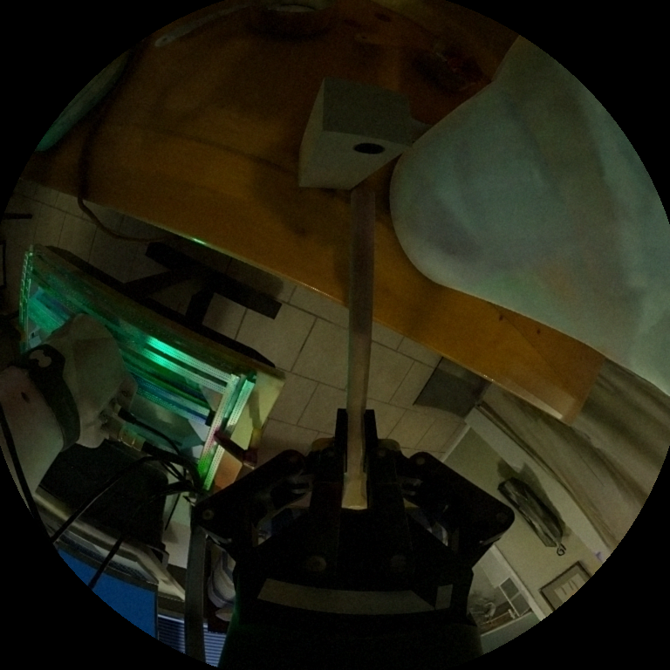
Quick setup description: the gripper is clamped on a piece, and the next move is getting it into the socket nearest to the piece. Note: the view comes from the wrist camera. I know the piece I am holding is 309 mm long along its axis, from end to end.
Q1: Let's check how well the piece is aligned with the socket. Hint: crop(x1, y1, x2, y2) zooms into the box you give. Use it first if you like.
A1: crop(290, 130, 430, 270)
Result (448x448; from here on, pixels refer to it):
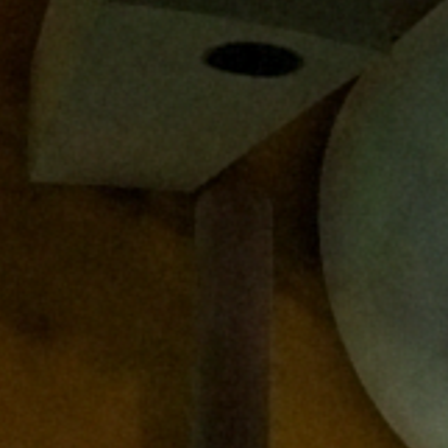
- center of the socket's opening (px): (253, 60)
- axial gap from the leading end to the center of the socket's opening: 23.8 mm
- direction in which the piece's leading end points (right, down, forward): [0.00, -0.95, -0.32]
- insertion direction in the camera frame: [0.01, -0.95, -0.33]

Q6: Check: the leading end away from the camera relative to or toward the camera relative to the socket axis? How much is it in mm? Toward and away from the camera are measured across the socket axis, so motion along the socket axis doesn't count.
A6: toward, 2.4 mm

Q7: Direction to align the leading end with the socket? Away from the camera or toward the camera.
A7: away
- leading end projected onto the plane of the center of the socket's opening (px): (234, 54)
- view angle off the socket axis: 65.1°
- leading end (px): (234, 188)

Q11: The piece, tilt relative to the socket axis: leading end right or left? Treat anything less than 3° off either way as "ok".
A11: ok

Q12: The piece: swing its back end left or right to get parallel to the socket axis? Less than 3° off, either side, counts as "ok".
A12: ok
